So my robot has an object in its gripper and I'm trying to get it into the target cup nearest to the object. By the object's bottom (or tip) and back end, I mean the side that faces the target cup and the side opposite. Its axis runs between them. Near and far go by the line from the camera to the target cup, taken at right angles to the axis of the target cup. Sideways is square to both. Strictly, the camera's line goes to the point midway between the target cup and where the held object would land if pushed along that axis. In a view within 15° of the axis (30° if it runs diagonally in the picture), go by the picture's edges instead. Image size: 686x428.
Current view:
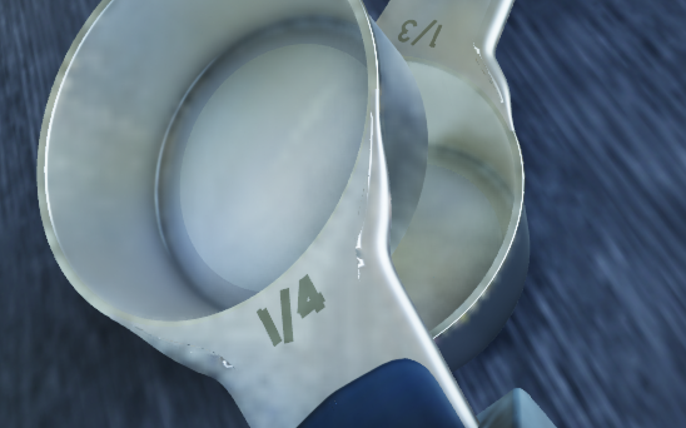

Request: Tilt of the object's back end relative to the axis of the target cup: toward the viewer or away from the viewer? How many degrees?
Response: toward, 6°

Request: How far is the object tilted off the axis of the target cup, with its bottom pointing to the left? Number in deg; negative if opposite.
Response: -13

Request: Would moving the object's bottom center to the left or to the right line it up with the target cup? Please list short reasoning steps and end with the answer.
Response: Bottom at [284, 166], target cup at [346, 198]
Gap along the axis ≈ 15.0 mm
Pushed straight in, it lands at [319, 205]
Its miss has a component of 24.9 px to the left
Scale that way ≈ 5.39 px/mm
Offset = 24.9 / 5.39 = 4.6 mm
=> right

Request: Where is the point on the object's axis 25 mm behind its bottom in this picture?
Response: [188, 119]

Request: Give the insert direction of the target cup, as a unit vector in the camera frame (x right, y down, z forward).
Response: [0.32, 0.43, 0.84]

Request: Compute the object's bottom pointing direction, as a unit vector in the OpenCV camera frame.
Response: [0.43, 0.20, 0.88]

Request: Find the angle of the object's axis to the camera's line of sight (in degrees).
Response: 37°

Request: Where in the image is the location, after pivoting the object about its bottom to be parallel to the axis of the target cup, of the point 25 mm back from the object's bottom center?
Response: [208, 80]
